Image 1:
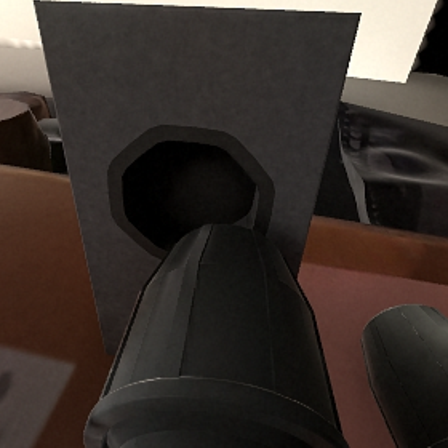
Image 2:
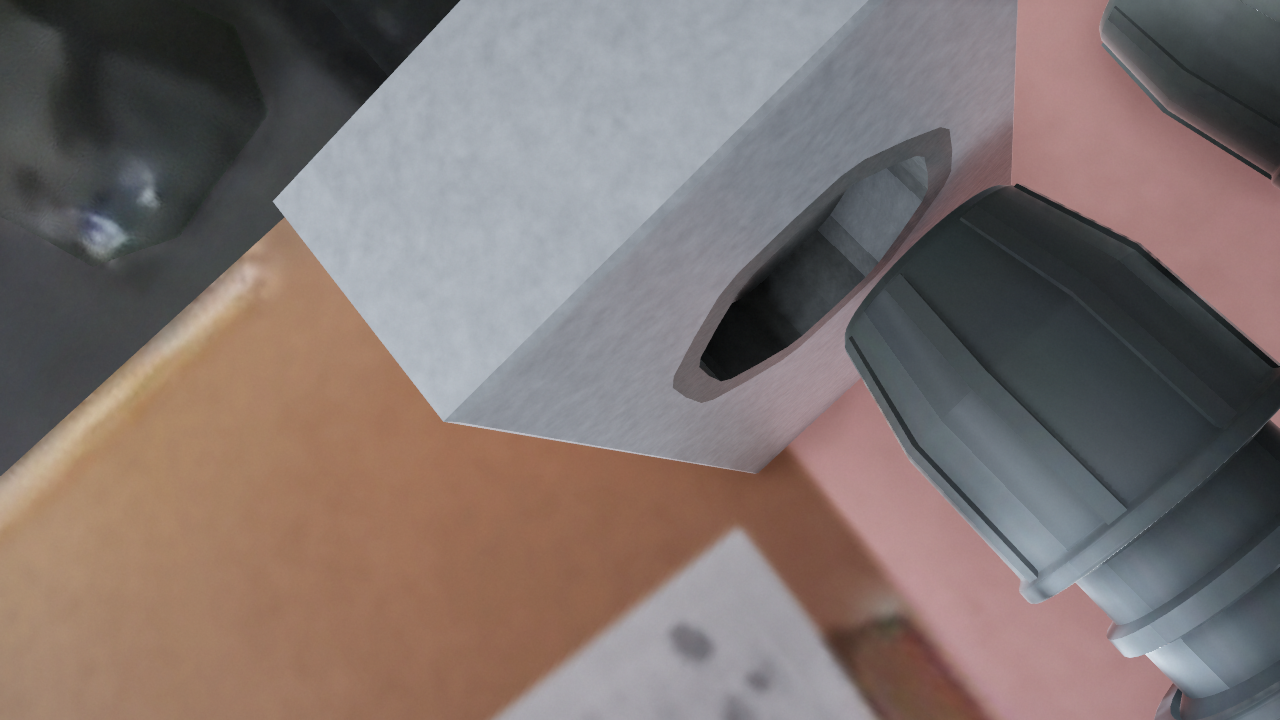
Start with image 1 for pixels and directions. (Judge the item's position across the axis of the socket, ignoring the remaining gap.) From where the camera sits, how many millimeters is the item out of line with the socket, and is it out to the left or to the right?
14.4 mm, to the right
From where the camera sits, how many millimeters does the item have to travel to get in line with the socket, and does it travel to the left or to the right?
14.4 mm, to the left
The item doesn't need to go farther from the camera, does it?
No, it doesn't.
